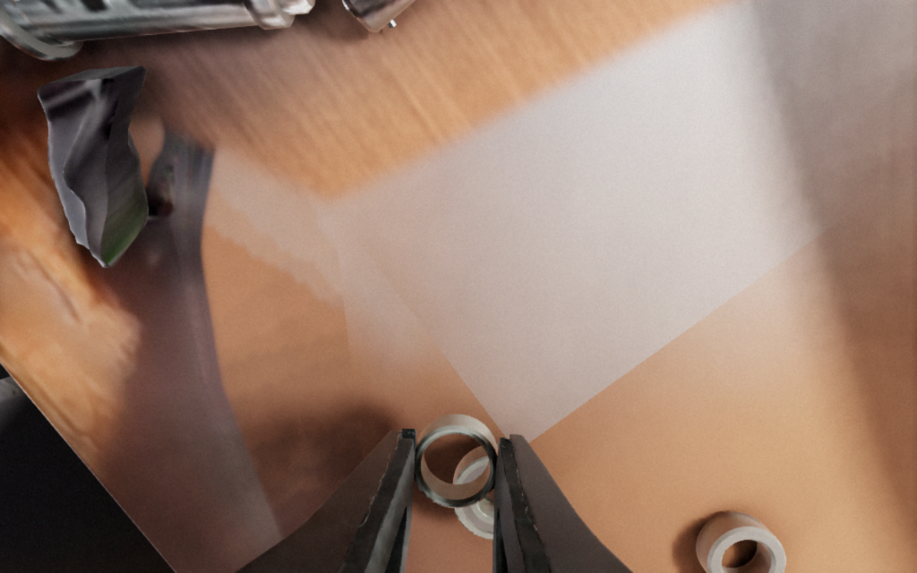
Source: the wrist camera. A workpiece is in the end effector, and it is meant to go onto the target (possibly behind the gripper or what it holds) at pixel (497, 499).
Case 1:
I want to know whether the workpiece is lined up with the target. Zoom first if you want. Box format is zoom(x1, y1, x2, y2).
zoom(270, 230, 600, 560)
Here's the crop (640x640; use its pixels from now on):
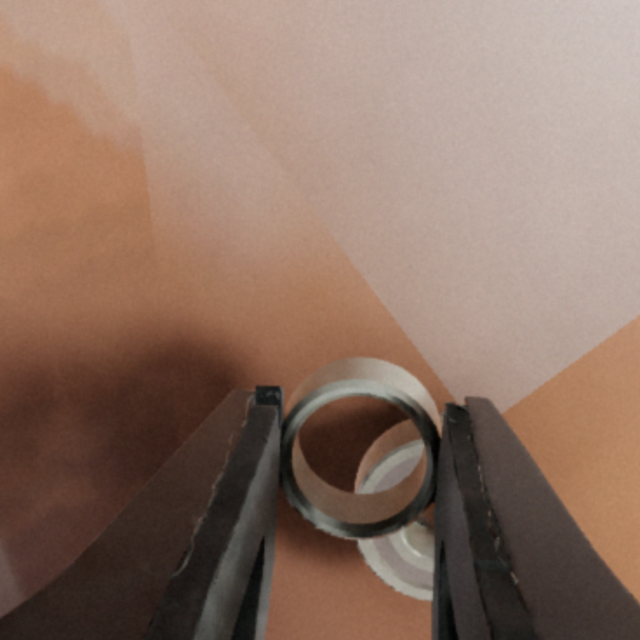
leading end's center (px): (361, 431)
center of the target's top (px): (440, 523)
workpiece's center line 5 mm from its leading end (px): (359, 453)
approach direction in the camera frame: [0.02, -0.12, 0.99]
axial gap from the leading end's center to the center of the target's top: 9.3 mm
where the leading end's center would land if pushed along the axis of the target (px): (363, 394)
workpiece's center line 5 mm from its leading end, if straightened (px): (360, 453)
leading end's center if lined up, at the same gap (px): (445, 571)
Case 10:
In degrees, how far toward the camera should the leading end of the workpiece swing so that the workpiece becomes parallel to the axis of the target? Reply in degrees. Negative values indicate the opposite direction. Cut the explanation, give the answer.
0
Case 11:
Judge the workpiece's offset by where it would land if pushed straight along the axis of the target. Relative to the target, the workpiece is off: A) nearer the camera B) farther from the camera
A
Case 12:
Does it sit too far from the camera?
No.
